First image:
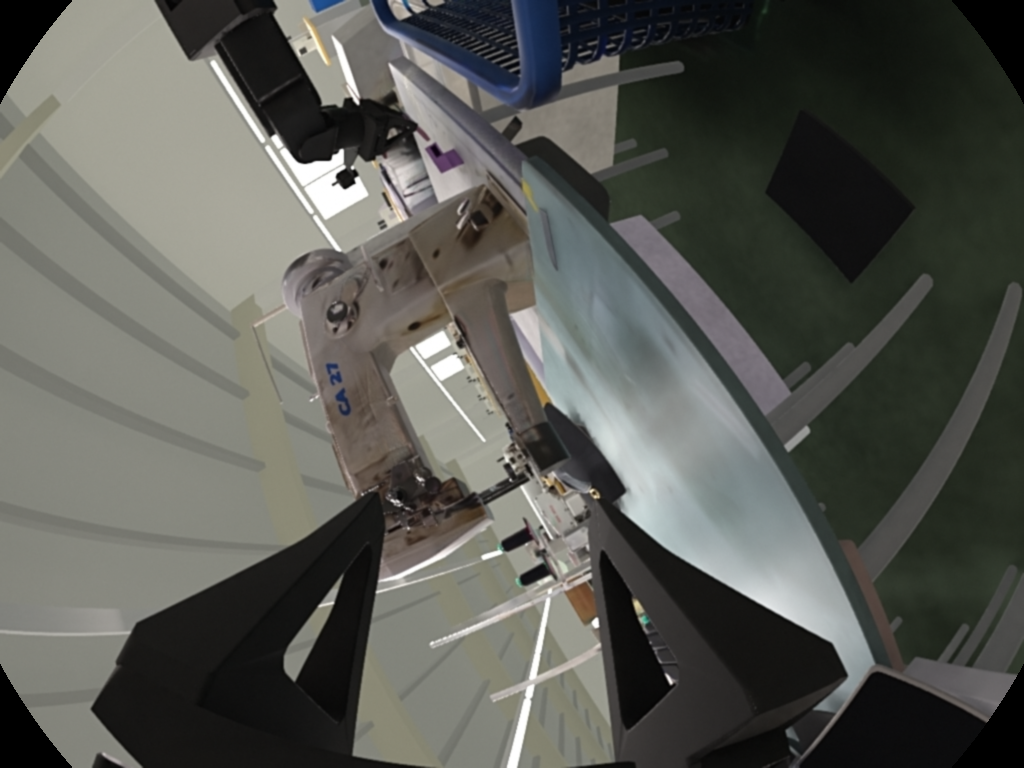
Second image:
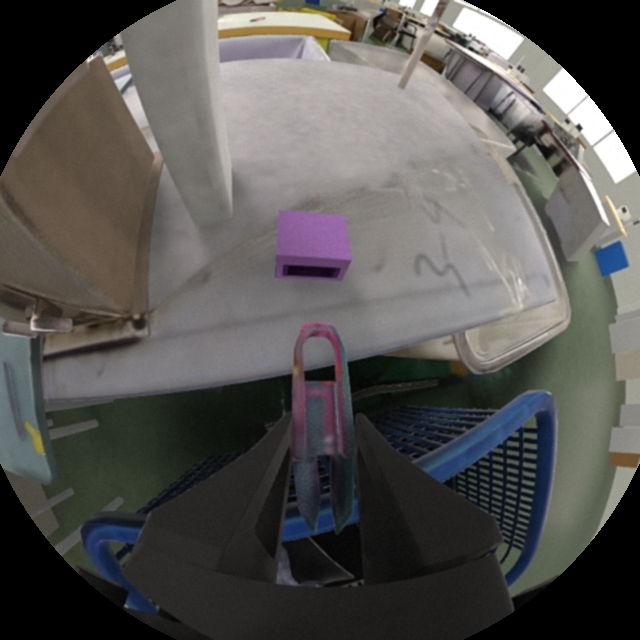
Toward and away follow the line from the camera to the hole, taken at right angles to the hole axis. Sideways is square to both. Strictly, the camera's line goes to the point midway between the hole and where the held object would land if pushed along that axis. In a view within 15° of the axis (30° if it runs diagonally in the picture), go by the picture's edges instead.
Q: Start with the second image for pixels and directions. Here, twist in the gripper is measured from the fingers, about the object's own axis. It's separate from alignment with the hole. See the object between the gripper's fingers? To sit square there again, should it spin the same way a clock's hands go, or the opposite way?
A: It should spin the opposite way to a clock's hands, by 9°.

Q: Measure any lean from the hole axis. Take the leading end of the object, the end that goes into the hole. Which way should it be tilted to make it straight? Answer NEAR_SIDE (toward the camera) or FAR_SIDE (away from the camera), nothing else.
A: NEAR_SIDE

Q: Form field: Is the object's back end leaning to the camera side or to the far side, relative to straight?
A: The back end leans 8° to the camera side.

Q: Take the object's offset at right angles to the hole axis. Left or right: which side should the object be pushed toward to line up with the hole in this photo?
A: left

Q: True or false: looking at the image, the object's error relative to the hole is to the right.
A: True

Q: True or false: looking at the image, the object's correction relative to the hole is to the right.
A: False
